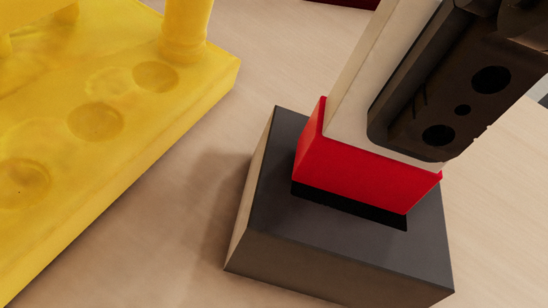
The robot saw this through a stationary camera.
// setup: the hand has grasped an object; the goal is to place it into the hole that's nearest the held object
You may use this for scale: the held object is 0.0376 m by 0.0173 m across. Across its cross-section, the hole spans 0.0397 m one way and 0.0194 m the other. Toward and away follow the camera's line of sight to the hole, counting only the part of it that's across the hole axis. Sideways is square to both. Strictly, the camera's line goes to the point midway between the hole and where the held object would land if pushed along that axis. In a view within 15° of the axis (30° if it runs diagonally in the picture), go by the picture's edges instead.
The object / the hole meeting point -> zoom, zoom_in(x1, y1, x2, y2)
zoom_in(240, 80, 450, 290)
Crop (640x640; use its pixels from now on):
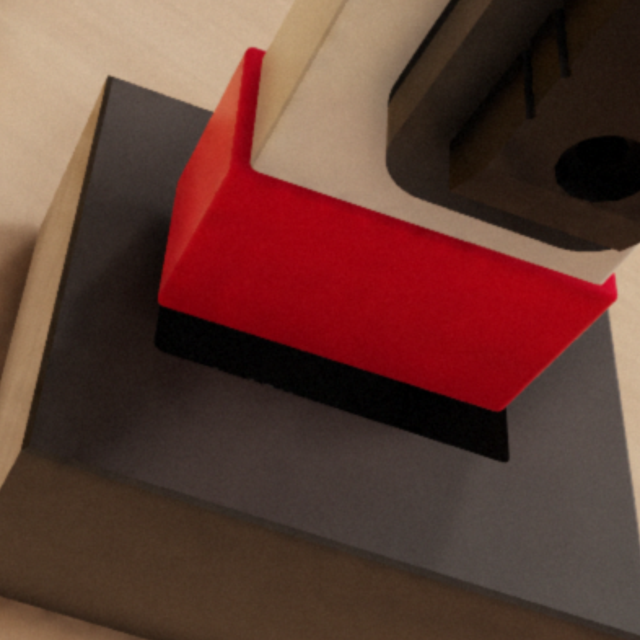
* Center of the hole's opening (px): (338, 332)
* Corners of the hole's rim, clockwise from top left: (175, 207), (500, 318), (510, 464), (152, 348)
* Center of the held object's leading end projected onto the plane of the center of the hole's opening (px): (318, 315)
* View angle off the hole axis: 44 degrees
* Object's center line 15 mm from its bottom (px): (398, 208)
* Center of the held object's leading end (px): (334, 295)
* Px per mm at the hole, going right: 9.5
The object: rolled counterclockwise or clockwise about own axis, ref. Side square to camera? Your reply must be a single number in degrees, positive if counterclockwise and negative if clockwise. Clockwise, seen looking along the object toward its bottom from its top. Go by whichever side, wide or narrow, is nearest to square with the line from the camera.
25
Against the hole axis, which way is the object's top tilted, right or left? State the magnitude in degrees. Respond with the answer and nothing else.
Left, 1 degree
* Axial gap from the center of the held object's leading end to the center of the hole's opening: 3.7 mm
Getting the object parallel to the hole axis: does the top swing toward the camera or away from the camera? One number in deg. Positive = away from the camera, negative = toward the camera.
1
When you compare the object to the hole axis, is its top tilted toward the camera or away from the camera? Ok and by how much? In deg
Toward, 1 degree
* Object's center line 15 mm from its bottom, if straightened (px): (402, 208)
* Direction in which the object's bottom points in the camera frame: [-0.28, 0.60, 0.75]
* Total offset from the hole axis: 2.7 mm
